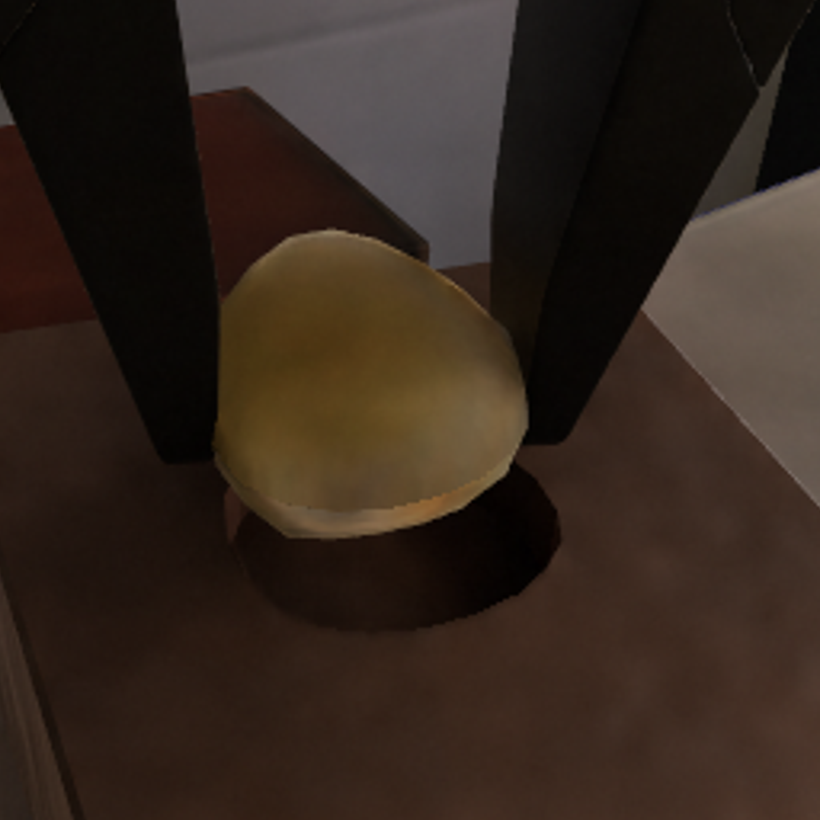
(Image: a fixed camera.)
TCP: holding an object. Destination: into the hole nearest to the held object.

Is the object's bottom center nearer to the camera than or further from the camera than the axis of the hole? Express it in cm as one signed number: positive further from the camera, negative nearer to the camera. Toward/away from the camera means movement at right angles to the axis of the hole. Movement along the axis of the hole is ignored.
0.15
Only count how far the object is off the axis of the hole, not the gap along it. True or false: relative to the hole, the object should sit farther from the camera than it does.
False
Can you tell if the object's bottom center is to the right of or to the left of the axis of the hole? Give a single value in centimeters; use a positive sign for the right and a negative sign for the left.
-0.35
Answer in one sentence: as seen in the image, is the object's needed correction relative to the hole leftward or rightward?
Its needed correction is rightward.
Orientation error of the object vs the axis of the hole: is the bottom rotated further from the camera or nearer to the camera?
Further
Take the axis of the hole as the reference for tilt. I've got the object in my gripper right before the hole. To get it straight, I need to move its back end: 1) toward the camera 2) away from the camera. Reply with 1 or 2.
2
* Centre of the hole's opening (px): (383, 499)
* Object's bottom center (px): (345, 423)
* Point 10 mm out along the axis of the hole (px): (392, 404)
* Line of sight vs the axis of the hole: 49°
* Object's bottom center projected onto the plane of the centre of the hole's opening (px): (341, 485)
